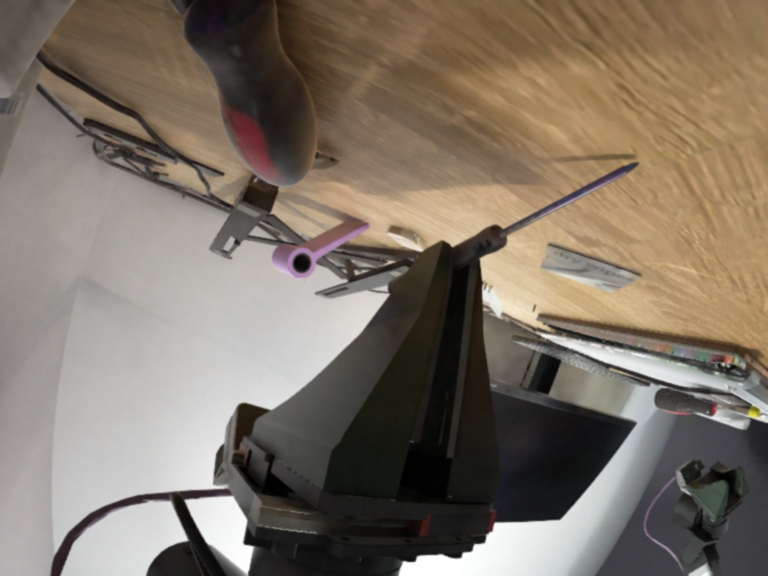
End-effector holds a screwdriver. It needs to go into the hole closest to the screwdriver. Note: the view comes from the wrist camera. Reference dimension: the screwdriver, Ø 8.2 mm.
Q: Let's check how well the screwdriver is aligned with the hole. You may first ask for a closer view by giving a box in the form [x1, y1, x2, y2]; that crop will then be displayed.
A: [250, 130, 480, 360]
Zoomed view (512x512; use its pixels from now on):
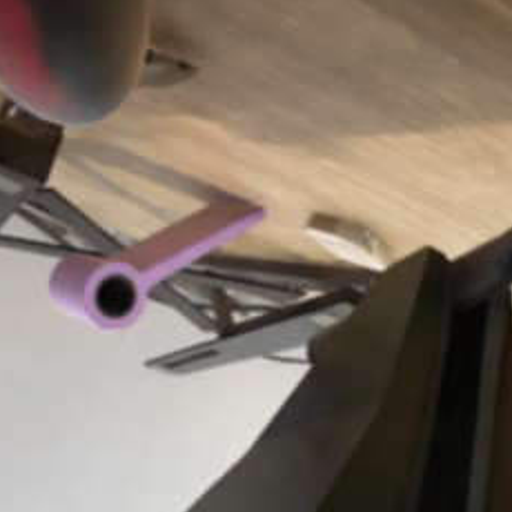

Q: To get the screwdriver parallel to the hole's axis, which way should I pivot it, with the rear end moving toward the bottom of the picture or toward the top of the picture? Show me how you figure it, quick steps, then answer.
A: Leading end at (322, 354)
30 mm back along its center line: (428, 300)
If it were straight, that would be at (429, 387)
The difference has a component of 82.9 px toward the top of the picture
At about 6.39 px/mm, that's 82.9 / 6.39 = 13.0 mm
Its rear end leans asin(13.0 / 30) = 26° that way, so its leading end points toward the bottom of the picture
So: Down

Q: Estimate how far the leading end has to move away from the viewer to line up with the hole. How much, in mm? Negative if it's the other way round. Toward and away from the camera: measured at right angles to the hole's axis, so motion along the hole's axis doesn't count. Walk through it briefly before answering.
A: Leading end at (322, 354), hole at (115, 296)
Gap along the axis ≈ 127.3 mm
Pushed straight in, it lands at (96, 284)
Its miss has a component of 21.7 px toward the viewer
Scale that way ≈ 2.93 px/mm
Offset = 21.7 / 2.93 = 7.4 mm
So: 7.4
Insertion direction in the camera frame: [-0.53, -0.17, 0.83]
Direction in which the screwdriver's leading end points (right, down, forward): [-0.53, 0.28, 0.80]
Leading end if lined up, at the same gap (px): (350, 373)
